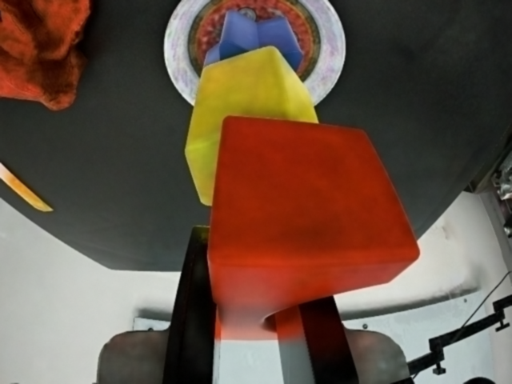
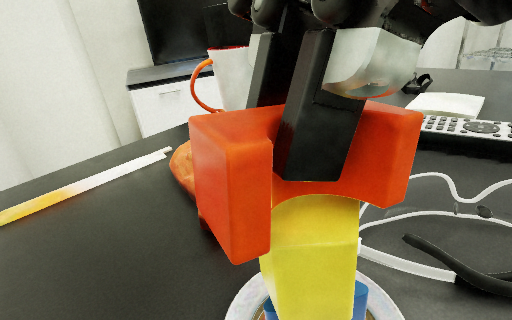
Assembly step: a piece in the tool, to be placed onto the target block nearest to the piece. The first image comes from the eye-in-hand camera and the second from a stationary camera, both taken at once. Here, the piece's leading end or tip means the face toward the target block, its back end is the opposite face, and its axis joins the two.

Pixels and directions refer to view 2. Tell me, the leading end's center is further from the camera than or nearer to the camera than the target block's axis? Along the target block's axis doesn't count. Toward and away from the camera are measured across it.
nearer

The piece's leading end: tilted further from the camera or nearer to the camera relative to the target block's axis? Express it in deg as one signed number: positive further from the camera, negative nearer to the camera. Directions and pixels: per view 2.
-5

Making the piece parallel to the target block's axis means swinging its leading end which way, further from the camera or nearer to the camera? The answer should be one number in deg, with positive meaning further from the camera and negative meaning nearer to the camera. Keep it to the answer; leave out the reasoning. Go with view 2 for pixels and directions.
5

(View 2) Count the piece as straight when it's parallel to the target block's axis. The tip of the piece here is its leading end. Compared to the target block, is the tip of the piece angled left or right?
Left.

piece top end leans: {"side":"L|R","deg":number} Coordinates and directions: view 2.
{"side":"R","deg":6}
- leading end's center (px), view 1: (274, 213)
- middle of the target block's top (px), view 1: (258, 180)
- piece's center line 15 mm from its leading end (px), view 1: (278, 262)
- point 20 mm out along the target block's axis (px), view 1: (260, 250)
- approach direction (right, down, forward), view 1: [-0.02, -0.84, 0.55]
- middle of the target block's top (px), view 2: (306, 208)
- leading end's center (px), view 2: (301, 204)
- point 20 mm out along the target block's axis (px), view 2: (304, 158)
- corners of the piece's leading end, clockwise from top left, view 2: (195, 207), (340, 168), (405, 202), (233, 269)
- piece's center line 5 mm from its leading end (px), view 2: (302, 191)
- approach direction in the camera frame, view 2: [0.12, 0.88, 0.46]
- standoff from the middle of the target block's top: 7.0 mm
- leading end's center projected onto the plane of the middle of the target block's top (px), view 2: (302, 221)
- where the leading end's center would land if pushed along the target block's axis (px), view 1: (273, 191)

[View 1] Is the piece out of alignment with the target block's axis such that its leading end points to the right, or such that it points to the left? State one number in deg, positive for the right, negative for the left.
-1
